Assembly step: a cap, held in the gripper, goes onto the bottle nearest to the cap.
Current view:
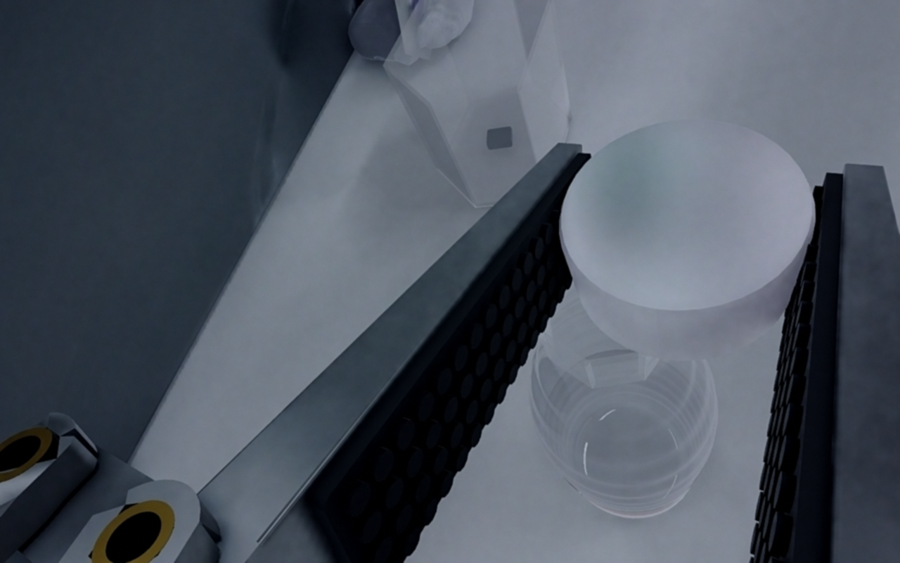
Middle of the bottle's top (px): (600, 299)
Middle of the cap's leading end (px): (677, 271)
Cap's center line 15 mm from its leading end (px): (676, 220)
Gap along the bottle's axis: 12.7 mm
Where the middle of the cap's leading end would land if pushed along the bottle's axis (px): (673, 301)
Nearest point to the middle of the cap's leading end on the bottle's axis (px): (595, 271)
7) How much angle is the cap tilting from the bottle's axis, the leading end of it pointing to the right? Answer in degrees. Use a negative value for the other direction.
4
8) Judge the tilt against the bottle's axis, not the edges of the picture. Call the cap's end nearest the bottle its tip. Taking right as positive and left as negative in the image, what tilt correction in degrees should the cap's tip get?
-4°
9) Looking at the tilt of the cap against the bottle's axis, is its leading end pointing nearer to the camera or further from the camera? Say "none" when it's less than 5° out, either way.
none
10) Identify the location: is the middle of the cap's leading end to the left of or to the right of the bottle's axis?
Right
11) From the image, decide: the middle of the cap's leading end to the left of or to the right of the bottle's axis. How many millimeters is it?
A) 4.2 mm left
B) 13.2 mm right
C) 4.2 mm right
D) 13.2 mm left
B
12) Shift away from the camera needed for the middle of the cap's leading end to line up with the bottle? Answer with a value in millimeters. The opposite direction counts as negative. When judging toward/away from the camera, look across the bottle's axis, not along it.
0.2
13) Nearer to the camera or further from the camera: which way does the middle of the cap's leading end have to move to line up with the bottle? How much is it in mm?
Further, 0.2 mm
